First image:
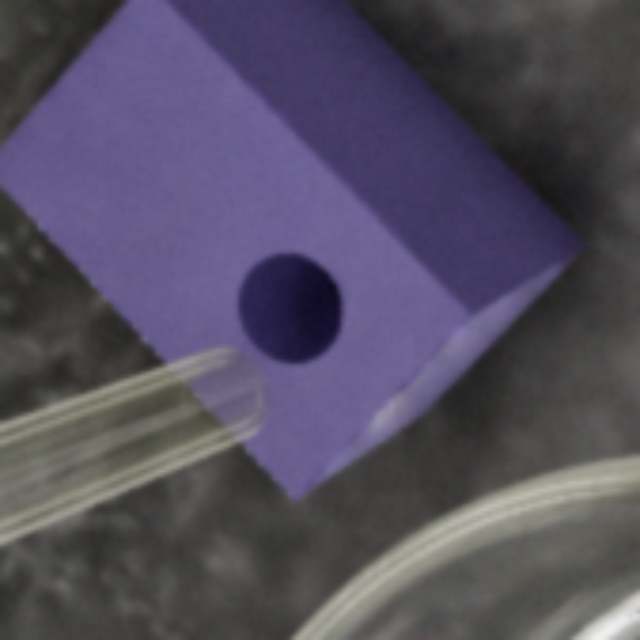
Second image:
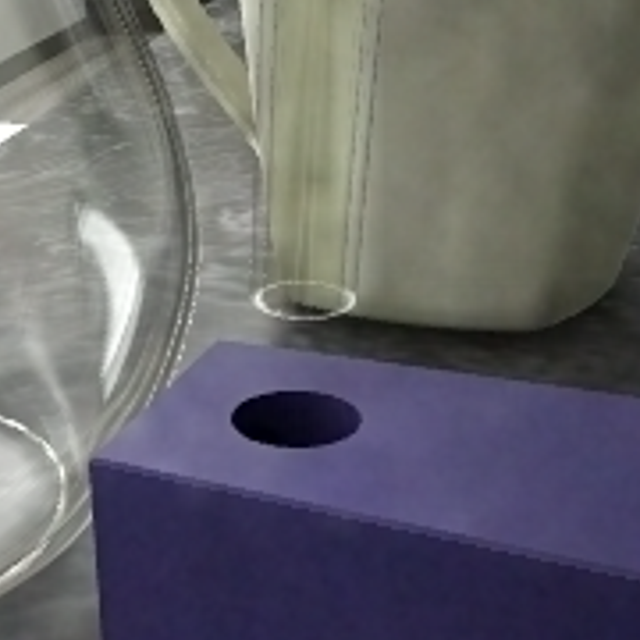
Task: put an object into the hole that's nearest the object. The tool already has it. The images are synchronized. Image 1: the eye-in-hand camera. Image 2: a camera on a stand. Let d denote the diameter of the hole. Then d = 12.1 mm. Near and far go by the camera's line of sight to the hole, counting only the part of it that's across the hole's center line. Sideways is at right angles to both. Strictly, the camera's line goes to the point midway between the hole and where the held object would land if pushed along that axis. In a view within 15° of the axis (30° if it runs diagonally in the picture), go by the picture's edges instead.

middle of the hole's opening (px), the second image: (295, 418)
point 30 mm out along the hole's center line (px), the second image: (301, 103)
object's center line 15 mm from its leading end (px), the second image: (311, 151)
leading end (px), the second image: (302, 299)
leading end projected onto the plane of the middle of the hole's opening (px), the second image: (300, 379)
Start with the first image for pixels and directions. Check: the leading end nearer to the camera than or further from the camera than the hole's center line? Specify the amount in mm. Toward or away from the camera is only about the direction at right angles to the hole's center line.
7 mm further
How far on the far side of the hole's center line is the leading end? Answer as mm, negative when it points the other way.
7
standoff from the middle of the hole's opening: 9 mm
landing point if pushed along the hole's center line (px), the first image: (257, 377)
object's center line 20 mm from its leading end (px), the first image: (147, 425)
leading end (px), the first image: (226, 394)
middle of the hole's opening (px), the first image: (290, 308)
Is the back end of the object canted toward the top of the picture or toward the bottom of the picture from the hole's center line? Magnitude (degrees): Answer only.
3° up
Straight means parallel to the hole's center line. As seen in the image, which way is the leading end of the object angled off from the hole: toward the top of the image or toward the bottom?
bottom
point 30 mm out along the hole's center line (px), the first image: (180, 364)
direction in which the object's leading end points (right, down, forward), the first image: [0.40, -0.03, 0.92]
